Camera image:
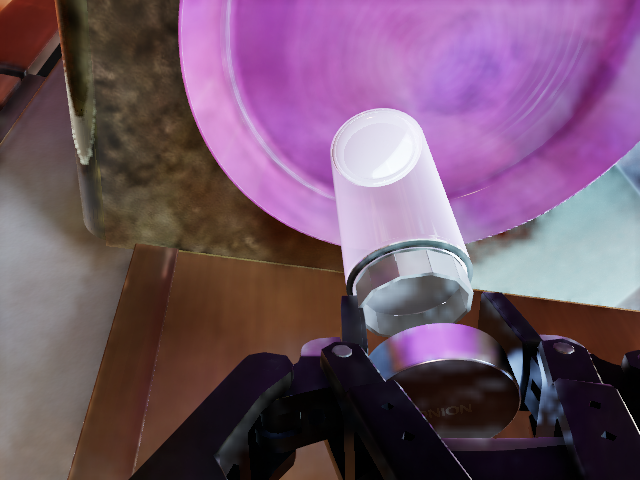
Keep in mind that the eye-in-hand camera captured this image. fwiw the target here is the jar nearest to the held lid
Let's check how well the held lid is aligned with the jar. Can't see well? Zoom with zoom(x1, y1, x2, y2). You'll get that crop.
zoom(300, 220, 540, 460)
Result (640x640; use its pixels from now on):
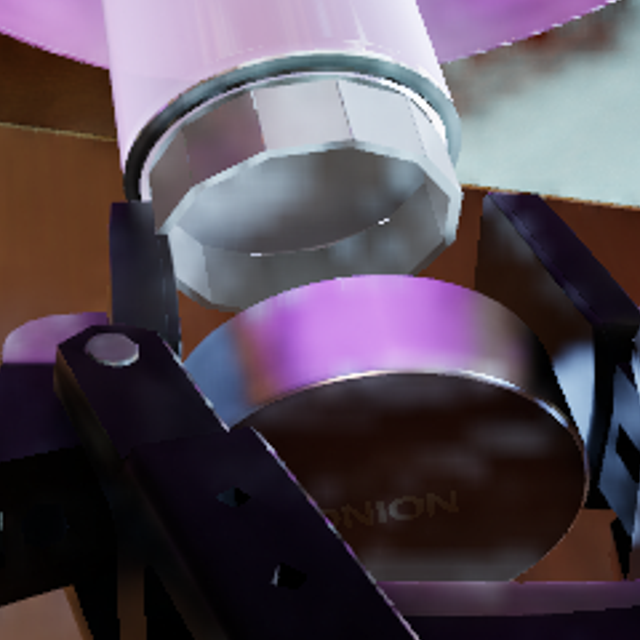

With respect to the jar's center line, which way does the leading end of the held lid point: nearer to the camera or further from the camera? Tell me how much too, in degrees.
12.6° further

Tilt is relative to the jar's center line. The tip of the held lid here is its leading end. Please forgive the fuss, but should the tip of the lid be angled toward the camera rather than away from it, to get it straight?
Yes

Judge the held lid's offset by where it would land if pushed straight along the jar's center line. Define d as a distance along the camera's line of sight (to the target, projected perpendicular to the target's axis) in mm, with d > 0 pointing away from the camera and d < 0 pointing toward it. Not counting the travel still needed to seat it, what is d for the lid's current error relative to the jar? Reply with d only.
4.4

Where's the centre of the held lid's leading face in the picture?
(355, 412)

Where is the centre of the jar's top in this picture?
(308, 237)

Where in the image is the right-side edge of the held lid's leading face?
(552, 375)

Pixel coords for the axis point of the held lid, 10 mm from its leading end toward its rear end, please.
(374, 487)

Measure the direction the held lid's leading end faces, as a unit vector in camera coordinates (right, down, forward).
[0.00, -0.57, 0.82]

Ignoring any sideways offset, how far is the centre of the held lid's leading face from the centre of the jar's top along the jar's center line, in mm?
21.1 mm

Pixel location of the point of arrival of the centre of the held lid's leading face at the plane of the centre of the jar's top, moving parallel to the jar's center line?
(317, 255)
